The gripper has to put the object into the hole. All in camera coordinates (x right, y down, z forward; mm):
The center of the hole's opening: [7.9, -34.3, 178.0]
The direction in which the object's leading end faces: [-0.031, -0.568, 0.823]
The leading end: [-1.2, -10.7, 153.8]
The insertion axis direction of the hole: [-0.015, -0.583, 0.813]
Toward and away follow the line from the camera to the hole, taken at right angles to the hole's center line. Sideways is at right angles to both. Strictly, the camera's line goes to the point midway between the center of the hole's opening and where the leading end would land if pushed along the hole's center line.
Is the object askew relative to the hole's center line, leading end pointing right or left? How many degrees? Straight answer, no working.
1° left
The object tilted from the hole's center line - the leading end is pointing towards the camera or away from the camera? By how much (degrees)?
1° away
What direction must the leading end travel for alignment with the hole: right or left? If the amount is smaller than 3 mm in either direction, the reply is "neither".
right
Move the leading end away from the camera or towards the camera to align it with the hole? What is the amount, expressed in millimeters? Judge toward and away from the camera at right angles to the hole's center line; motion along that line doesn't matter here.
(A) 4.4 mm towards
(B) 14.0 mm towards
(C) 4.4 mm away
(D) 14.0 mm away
A
